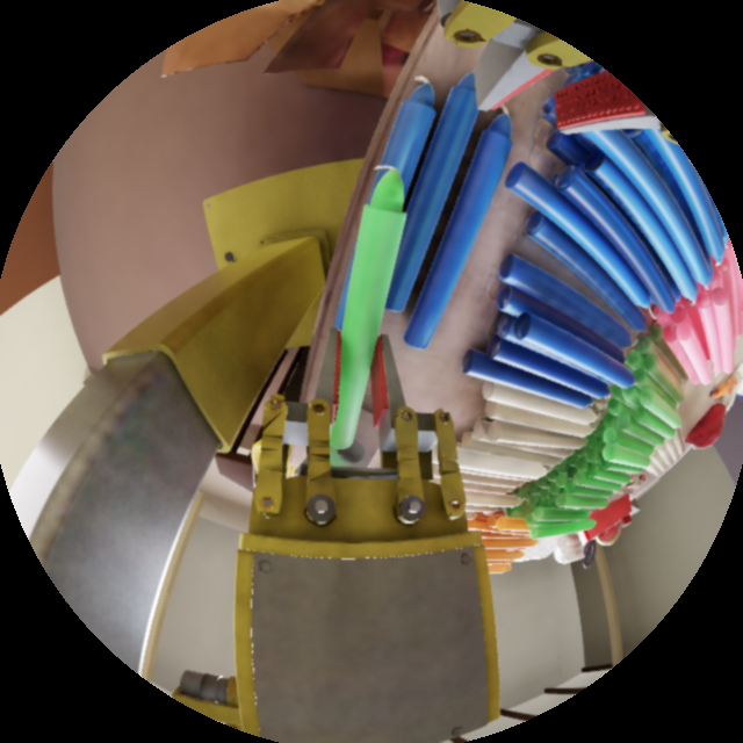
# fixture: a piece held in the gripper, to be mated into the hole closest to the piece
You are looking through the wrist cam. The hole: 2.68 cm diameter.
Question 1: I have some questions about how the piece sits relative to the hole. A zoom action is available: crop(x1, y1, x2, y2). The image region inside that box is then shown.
crop(290, 370, 410, 490)
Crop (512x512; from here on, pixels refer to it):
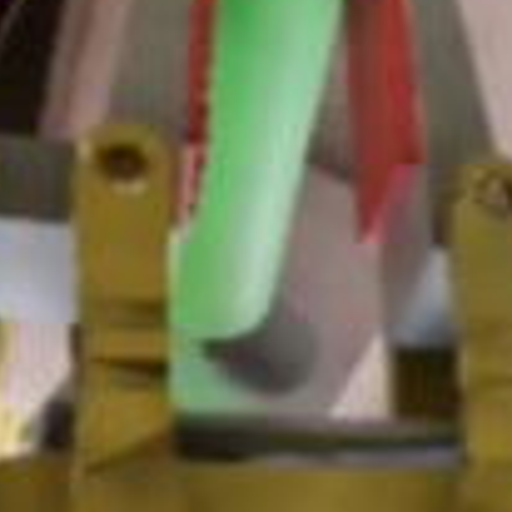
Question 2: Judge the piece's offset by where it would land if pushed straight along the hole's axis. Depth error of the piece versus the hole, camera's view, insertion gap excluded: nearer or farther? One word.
nearer
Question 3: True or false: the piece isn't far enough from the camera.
True
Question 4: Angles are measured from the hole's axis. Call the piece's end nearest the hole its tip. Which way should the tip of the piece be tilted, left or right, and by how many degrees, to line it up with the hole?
Left, 6 degrees
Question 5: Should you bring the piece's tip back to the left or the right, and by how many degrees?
The left, 6°
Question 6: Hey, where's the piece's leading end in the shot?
(212, 295)
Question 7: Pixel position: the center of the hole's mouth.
(260, 342)
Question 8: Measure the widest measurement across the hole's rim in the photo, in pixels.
124
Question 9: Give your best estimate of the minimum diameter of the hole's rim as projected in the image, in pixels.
98
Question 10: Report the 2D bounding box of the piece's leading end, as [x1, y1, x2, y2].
[156, 253, 268, 340]
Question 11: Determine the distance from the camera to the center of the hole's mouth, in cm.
24.8 cm
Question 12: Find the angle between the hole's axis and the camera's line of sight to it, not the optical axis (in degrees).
36
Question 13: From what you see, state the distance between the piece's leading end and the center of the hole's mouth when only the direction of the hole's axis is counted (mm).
16.1
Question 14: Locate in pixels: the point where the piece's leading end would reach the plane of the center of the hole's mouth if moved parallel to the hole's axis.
(198, 338)
